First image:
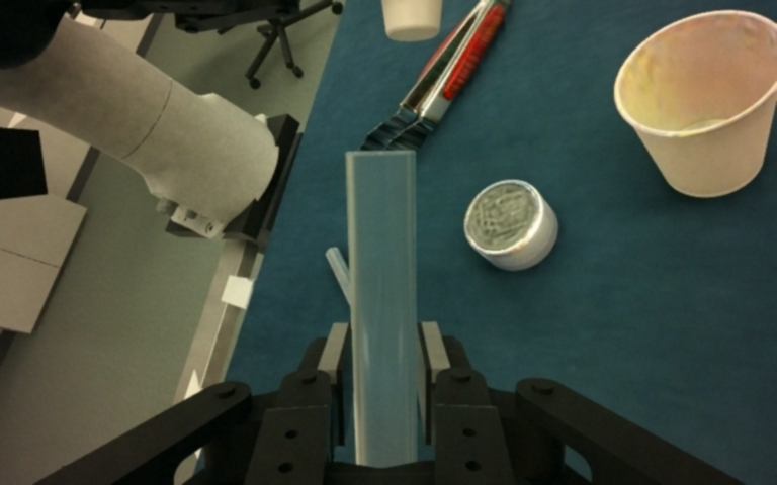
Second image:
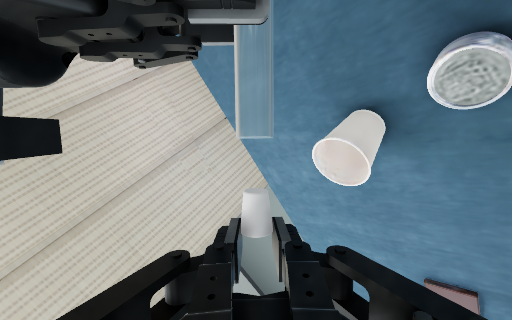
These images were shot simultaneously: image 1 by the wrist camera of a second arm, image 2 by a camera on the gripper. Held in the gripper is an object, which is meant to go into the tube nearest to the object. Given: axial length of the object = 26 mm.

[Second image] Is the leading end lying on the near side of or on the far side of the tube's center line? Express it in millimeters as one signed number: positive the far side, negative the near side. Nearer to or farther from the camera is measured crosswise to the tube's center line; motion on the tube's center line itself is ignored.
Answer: +9.9

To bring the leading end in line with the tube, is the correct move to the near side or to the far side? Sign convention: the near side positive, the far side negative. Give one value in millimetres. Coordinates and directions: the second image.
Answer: +9.9

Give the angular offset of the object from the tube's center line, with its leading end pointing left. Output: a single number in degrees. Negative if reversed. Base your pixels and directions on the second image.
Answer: 0
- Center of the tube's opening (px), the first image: (380, 150)
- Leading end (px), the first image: (412, 35)
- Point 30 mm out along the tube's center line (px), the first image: (378, 44)
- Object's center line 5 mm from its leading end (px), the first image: (412, 16)
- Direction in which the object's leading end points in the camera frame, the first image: [0.03, 0.98, 0.19]
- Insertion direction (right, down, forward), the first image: [0.02, 0.98, 0.19]
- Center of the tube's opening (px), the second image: (254, 138)
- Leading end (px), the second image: (255, 190)
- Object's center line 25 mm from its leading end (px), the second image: (256, 229)
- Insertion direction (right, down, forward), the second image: [-0.01, -0.99, -0.12]
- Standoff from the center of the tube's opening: 32.3 mm
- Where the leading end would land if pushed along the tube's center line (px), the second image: (255, 137)
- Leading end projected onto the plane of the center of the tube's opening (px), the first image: (413, 150)
